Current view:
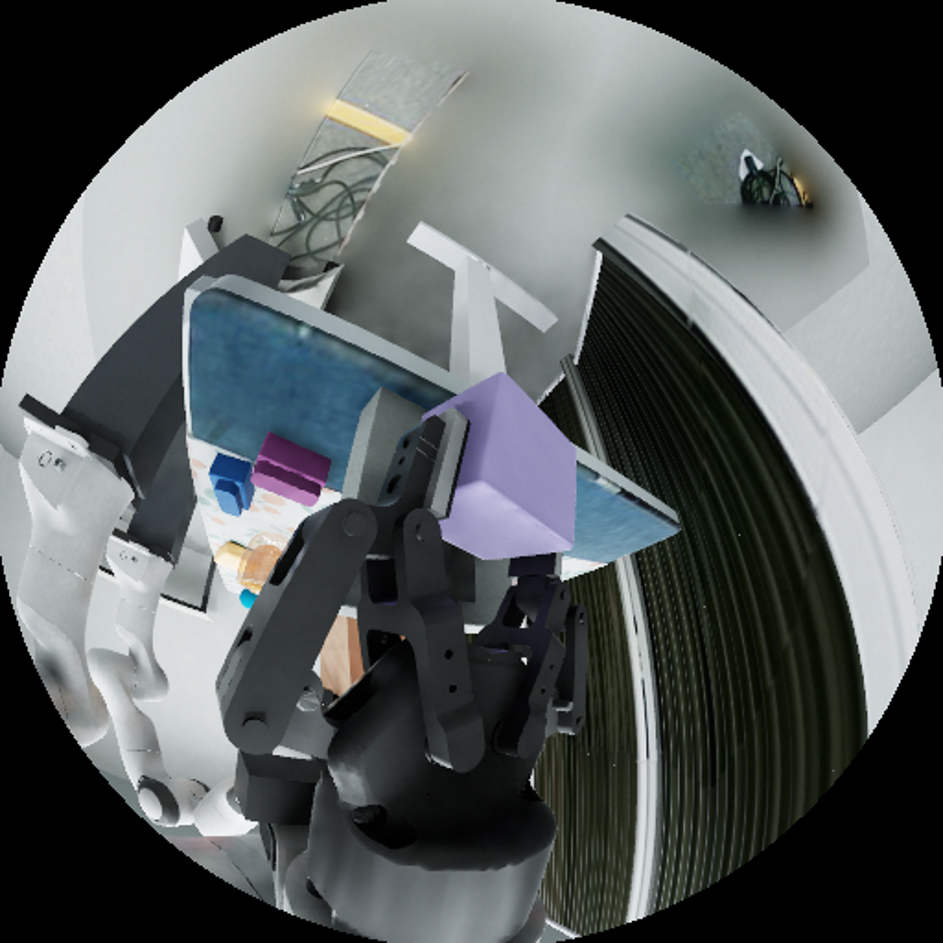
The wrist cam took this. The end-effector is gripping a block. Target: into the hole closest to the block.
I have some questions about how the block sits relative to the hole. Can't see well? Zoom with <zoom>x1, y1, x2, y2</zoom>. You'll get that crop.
<zoom>260, 280, 610, 630</zoom>
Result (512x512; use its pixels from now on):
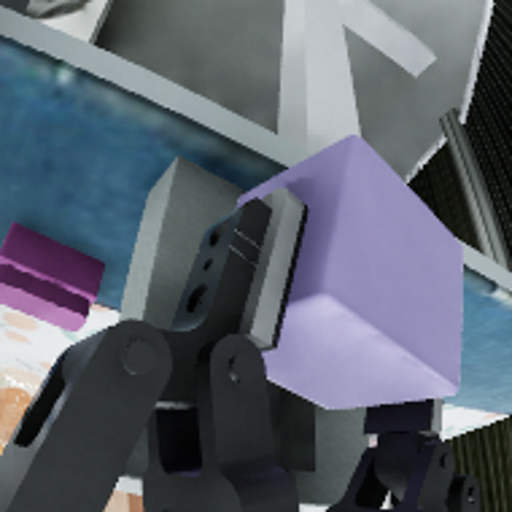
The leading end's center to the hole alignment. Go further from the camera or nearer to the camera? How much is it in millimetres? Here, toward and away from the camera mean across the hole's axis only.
Further, 5.0 mm
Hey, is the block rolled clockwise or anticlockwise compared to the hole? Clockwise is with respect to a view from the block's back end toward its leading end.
Clockwise
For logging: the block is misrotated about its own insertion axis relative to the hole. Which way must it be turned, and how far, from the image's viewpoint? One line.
counterclockwise 6 degrees
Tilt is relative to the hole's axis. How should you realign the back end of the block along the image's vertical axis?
Tilt it up
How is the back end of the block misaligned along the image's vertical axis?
Tilted down
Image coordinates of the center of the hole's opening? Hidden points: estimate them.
[254, 396]
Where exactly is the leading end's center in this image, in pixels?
[283, 308]
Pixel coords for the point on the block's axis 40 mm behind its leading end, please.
[394, 274]
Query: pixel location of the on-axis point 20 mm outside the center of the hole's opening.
[289, 379]
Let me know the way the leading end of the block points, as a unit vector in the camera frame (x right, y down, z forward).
[-0.72, 0.25, 0.65]
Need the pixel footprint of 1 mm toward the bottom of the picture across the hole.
2.8
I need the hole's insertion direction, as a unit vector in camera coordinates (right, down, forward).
[-0.65, 0.44, 0.62]
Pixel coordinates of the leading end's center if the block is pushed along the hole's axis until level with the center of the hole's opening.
[217, 350]
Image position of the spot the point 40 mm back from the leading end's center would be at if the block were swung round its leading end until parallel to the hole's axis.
[383, 243]
